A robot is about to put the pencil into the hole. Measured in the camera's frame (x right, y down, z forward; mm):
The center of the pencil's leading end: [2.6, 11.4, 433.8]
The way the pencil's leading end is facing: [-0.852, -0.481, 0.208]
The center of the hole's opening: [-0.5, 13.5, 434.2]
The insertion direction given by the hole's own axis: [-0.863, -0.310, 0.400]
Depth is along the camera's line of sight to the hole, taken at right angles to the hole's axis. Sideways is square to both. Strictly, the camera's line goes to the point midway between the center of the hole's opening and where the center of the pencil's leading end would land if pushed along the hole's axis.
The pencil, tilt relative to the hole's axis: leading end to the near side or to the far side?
Near side
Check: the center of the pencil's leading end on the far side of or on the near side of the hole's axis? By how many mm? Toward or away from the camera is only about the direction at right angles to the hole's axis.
Far side, 0.4 mm
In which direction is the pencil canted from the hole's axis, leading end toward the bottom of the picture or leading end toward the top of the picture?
Up
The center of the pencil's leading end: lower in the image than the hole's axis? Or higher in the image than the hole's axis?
Higher
